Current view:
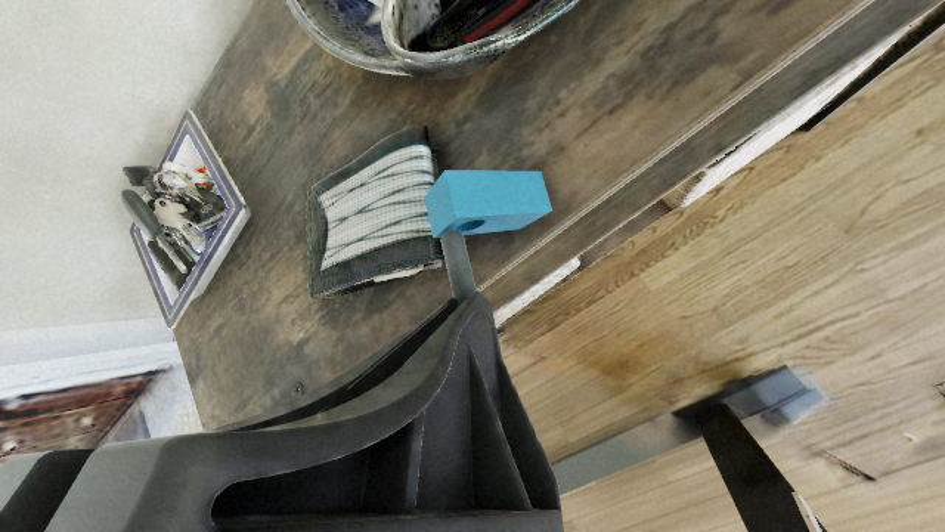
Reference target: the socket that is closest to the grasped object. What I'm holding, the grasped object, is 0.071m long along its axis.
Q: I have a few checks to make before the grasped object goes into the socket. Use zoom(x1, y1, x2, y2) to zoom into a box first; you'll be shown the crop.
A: zoom(380, 200, 530, 350)
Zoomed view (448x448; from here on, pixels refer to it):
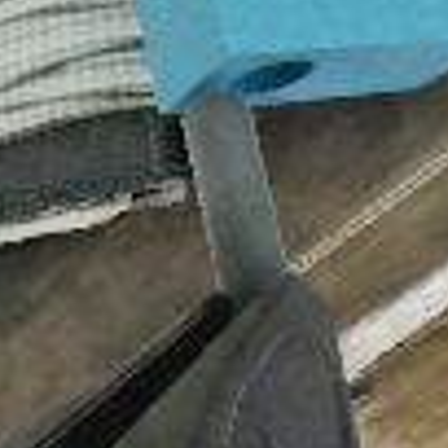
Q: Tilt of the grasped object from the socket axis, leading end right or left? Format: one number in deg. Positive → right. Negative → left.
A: 0.4
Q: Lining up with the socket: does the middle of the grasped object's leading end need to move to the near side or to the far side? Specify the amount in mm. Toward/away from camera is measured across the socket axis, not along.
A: Unclear from this view: probably between 1.0 mm to the far side and 12.0 mm to the far side. A closer look or another angle would help.
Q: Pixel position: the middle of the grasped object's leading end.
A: (213, 101)
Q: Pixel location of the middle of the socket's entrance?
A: (268, 78)
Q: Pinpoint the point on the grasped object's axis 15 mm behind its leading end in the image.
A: (234, 193)
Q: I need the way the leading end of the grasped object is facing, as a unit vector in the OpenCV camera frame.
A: [-0.23, -0.96, 0.14]
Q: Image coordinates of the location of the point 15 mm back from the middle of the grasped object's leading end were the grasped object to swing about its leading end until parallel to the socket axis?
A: (235, 193)
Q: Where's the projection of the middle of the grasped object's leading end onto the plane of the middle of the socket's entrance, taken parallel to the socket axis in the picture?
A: (209, 86)
